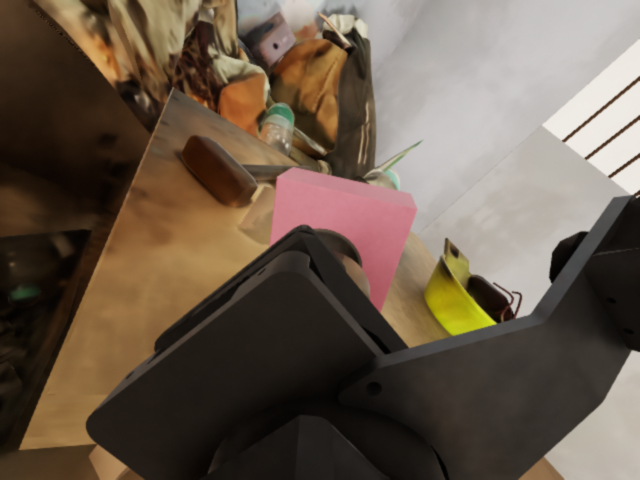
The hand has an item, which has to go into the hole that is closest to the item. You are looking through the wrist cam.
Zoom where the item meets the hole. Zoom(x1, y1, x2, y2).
zoom(260, 170, 440, 350)
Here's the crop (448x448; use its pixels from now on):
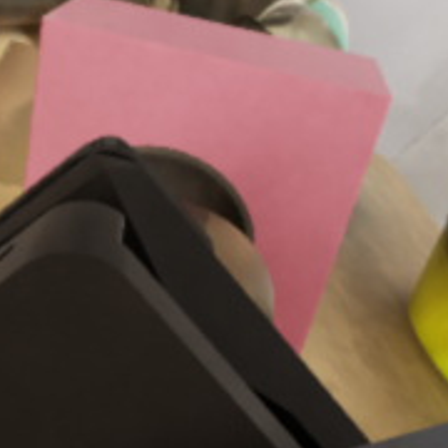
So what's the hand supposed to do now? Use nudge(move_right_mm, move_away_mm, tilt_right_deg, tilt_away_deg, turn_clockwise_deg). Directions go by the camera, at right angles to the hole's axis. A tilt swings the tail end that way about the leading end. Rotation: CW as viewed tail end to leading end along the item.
nudge(-7.2, 9.5, -1, 1, 0)
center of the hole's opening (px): (153, 238)
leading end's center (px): (161, 297)
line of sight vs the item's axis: 35°
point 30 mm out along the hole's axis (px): (133, 292)
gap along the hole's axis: 41 mm
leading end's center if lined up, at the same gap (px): (124, 316)
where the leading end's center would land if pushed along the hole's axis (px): (184, 221)
